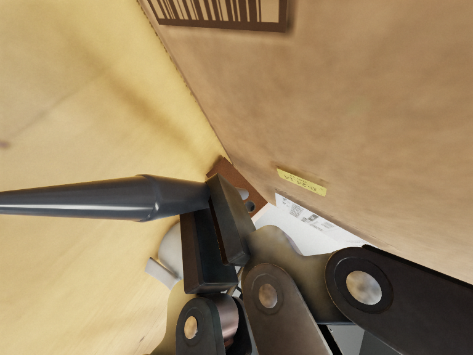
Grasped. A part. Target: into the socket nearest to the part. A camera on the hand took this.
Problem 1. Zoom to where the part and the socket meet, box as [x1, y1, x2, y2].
[200, 150, 300, 250]
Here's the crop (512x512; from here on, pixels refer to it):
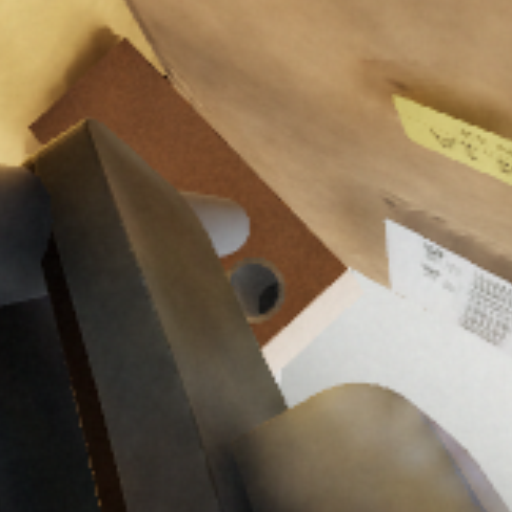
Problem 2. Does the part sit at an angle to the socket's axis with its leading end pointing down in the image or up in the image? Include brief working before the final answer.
Leading end at (222, 226)
50 mm back along its center line: (149, 228)
If it were straight, that would be at (133, 154)
The difference has a component of 73.5 px down in the image
At about 7.35 px/mm, that's 73.5 / 7.35 = 10.0 mm
Its back end leans asin(10.0 / 50) = 12° that way, so its leading end points up in the image
Answer: up
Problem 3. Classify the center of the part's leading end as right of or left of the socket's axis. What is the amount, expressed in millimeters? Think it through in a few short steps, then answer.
Leading end at (222, 226), socket at (253, 289)
Gap along the axis ≈ 32.6 mm
Pushed straight in, it lands at (256, 253)
Its miss has a component of 4.3 px right
Scale that way ≈ 4.34 px/mm
Offset = 4.3 / 4.34 = 1.0 mm
Answer: right, 1.0 mm
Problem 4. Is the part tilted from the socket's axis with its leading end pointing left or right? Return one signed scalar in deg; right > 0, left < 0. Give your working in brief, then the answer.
Leading end at (222, 226)
50 mm back along its center line: (149, 228)
If it were straight, that would be at (133, 154)
The difference has a component of 14.7 px right
At about 7.2 px/mm, that's 14.7 / 7.2 = 2.0 mm
Its back end leans asin(2.0 / 50) = 2° that way, so its leading end points left
Answer: -2
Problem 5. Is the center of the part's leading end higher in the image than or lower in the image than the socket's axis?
higher
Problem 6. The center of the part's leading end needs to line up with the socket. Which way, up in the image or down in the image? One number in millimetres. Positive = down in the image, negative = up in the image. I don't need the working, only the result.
8.3
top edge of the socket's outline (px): (252, 263)
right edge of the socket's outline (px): (279, 288)
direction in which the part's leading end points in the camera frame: [0.23, 0.10, 0.97]
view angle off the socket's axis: 13°
